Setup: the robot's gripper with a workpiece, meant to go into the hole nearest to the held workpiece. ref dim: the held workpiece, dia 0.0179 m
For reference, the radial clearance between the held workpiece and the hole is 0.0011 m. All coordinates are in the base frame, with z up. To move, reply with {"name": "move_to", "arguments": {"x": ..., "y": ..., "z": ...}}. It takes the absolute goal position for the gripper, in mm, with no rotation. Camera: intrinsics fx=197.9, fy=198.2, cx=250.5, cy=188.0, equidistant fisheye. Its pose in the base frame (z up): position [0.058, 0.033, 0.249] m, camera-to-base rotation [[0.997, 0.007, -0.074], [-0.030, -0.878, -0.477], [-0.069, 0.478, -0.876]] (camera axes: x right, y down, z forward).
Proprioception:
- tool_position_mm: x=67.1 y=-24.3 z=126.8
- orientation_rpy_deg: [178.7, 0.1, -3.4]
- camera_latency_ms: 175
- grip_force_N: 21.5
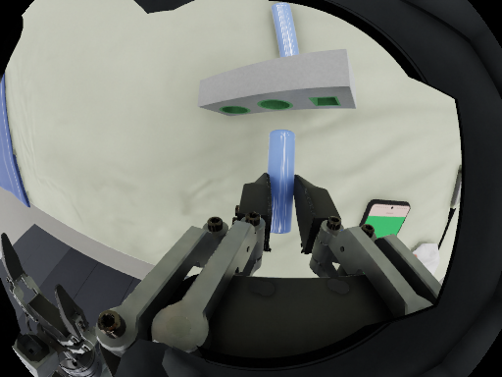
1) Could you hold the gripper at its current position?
{"name": "move_to", "arguments": {"x": 67.1, "y": -24.3, "z": 126.8}}
